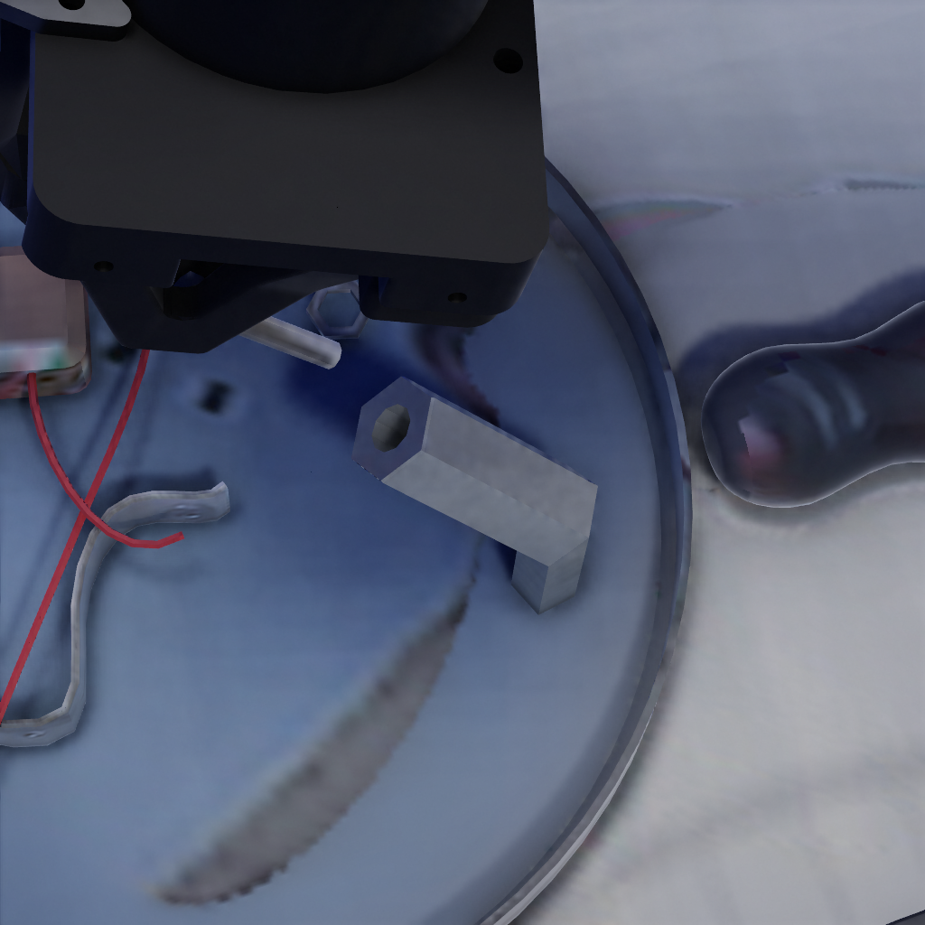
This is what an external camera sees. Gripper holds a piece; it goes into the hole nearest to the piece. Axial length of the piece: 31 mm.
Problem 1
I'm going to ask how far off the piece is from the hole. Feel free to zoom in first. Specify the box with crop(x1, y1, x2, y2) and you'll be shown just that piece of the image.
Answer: crop(220, 230, 470, 480)
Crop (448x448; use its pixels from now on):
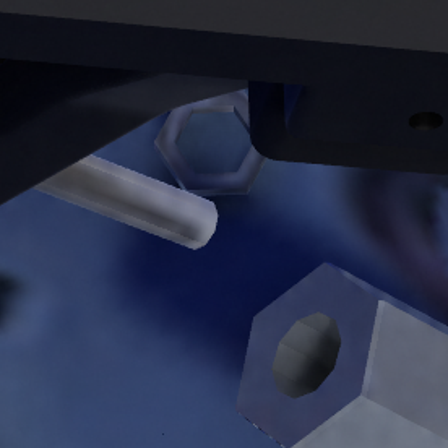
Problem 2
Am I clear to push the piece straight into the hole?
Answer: Not yet. Tilt the piece's rear end 6° toward the top of the picture, pivoting on its leading end. Move the piece 6 mm toward the bottom of the picture and 7 mm toward the viewer. Then guide it straight in.
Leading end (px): (199, 224)
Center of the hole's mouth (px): (306, 355)
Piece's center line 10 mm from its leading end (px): (117, 192)
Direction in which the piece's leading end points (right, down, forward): [0.71, 0.26, 0.65]
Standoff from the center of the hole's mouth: 13 mm
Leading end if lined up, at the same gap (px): (212, 305)
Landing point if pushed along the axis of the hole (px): (293, 274)
